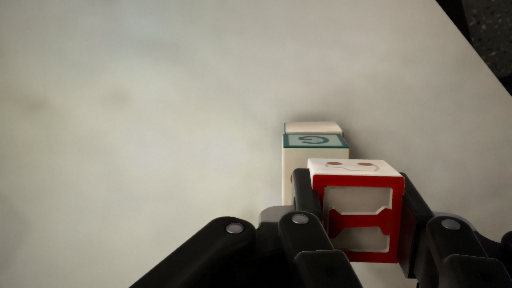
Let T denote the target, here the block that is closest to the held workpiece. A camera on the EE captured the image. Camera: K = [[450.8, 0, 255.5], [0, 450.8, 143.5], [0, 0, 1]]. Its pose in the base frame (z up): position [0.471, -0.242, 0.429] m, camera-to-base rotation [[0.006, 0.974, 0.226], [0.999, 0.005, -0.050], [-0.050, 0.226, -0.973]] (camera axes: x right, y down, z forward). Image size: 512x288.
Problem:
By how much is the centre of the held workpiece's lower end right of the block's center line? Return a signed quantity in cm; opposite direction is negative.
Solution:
0.9
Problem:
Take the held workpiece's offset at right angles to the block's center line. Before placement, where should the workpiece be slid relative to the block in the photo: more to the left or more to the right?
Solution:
It should be slid more to the left.
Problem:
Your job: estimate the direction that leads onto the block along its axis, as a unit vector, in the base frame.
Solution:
[0.00, 0.00, -1.00]
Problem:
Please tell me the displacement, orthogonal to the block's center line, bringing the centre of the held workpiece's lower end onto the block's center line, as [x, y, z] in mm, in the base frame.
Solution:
[1.2, -9.2, 0.0]
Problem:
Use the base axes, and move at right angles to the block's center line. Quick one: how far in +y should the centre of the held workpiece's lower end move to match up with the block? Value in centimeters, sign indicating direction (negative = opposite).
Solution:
-0.9
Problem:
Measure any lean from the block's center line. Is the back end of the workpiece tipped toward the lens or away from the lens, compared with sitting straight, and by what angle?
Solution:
Toward the lens, 4°
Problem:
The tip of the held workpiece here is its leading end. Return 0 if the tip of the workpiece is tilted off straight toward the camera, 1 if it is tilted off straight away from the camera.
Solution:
1
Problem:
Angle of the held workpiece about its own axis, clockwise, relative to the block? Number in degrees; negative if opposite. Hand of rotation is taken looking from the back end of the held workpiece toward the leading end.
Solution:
1
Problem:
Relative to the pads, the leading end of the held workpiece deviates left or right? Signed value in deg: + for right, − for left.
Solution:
2
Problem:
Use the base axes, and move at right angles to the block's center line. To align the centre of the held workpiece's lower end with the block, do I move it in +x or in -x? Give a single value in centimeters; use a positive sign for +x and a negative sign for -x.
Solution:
0.1
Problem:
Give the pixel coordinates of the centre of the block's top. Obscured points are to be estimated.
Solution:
x=315, y=179
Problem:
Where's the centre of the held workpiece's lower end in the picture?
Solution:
x=344, y=195
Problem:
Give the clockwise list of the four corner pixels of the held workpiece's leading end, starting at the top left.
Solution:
x=307, y=157, x=384, y=159, x=380, y=232, x=305, y=230
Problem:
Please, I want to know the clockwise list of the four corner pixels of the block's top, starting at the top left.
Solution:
x=282, y=146, x=350, y=147, x=348, y=211, x=282, y=210
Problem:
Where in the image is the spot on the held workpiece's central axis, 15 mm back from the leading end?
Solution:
x=349, y=206
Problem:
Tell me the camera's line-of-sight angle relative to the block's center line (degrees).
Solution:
18
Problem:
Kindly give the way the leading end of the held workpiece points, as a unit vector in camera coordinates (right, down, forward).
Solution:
[0.05, -0.15, 0.99]
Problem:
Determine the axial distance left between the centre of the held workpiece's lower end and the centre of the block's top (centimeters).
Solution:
2.5
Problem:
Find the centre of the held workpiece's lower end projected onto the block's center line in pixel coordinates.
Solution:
x=320, y=198
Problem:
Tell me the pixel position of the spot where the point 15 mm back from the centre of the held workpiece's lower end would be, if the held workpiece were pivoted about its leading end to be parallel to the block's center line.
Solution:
x=349, y=209
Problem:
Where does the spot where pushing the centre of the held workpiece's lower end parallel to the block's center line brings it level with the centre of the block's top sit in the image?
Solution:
x=336, y=176
